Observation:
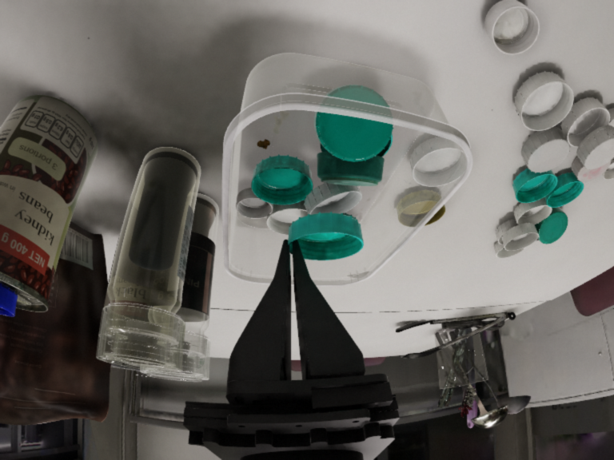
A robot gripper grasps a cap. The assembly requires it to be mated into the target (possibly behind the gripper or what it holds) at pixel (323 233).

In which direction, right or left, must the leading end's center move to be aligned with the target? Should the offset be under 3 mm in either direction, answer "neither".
neither
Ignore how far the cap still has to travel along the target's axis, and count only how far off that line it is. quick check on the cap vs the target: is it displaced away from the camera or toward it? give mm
toward the camera, 16 mm
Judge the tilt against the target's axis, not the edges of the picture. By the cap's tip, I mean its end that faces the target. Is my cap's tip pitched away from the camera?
No.
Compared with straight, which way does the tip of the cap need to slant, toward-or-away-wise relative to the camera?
Away from the camera
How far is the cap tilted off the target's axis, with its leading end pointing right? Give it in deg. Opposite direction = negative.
1
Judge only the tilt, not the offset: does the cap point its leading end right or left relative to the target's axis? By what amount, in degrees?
1° right
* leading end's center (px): (324, 227)
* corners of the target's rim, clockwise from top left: (231, 99), (490, 148), (359, 286), (228, 280)
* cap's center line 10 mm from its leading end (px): (325, 244)
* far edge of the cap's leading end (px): (325, 241)
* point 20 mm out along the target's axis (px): (325, 264)
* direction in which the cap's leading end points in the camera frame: [-0.02, -0.91, 0.41]
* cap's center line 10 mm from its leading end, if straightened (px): (325, 244)
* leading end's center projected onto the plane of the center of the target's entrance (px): (324, 219)
